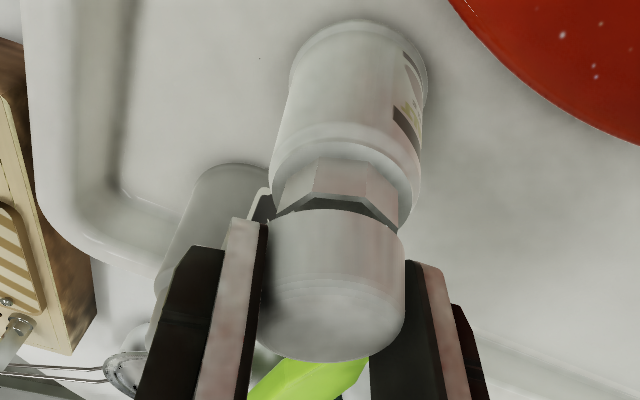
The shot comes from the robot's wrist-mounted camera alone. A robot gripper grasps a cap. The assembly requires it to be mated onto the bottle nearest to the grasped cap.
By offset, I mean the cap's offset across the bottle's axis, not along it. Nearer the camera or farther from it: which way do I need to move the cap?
Nearer the camera.
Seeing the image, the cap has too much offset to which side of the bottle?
The left
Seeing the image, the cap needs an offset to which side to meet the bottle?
The right
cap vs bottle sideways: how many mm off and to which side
1.3 mm, left
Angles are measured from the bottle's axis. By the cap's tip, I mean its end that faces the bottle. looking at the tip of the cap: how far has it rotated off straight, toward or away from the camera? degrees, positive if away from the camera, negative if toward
-3.8°
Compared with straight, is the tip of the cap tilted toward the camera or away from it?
The tip is tilted 3.8° toward the camera.
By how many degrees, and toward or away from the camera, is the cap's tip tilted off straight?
3.8 degrees, toward the camera.
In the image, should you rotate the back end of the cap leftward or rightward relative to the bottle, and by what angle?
Leftward, 7.5°
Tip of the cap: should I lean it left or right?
Right.
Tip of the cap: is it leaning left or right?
Left.
